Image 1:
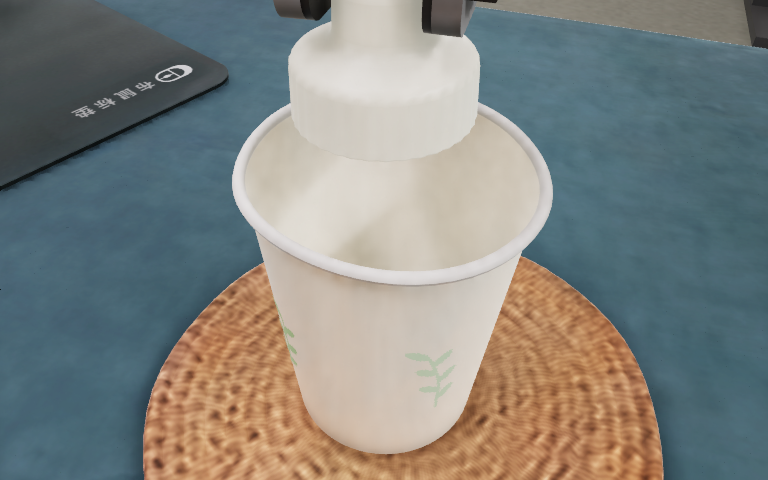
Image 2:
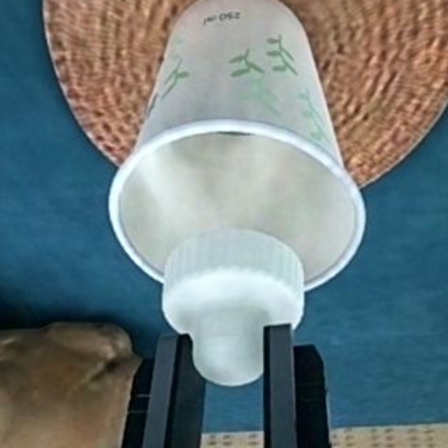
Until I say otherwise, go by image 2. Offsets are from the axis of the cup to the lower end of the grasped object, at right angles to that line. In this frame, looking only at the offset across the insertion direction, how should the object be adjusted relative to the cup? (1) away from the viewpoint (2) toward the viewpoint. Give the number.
2

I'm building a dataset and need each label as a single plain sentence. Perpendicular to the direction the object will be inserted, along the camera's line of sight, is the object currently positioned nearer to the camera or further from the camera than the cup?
It is positioned further from the camera.

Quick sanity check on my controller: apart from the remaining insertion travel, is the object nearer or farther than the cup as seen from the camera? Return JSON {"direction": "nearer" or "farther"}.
{"direction": "farther"}

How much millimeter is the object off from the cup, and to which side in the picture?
1 mm to the left

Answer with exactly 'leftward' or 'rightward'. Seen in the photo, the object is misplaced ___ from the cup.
leftward
